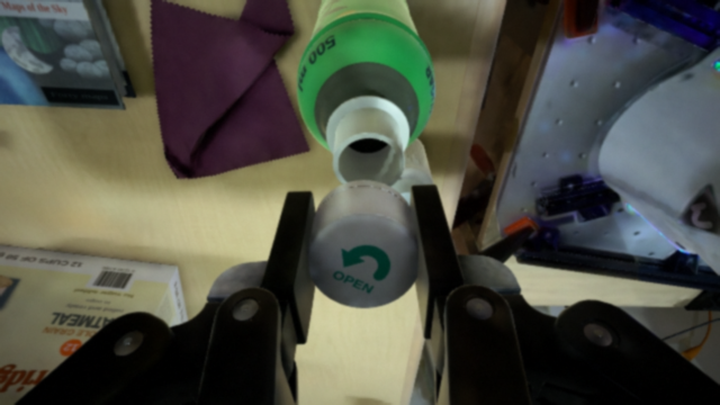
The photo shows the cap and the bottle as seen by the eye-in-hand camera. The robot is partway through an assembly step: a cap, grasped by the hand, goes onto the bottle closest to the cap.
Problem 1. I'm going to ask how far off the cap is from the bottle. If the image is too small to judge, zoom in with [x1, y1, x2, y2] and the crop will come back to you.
[210, 110, 470, 370]
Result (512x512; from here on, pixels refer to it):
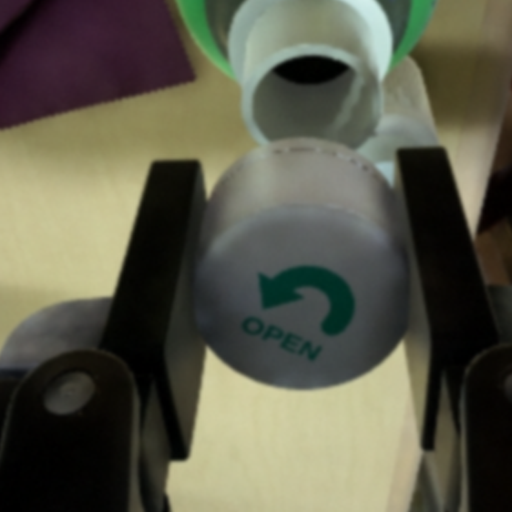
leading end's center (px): [302, 228]
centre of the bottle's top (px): [311, 108]
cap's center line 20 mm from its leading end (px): [302, 302]
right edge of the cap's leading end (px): [400, 226]
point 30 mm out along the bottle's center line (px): [315, 225]
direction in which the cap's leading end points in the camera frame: [0.01, -0.42, 0.91]
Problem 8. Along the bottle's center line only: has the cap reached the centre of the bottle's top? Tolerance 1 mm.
no
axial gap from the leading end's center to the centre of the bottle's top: 23.7 mm
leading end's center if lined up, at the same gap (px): [314, 196]
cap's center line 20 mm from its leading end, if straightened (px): [303, 330]
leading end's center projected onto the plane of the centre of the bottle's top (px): [301, 138]
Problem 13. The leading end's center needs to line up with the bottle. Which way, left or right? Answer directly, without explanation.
right
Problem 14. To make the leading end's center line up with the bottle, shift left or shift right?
right
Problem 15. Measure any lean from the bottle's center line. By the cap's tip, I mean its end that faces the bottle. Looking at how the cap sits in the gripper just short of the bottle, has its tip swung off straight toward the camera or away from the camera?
Its tip has swung 15° away from the camera.
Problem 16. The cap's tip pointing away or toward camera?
away
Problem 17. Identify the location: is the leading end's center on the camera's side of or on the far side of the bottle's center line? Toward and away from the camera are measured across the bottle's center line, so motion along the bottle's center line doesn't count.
far side
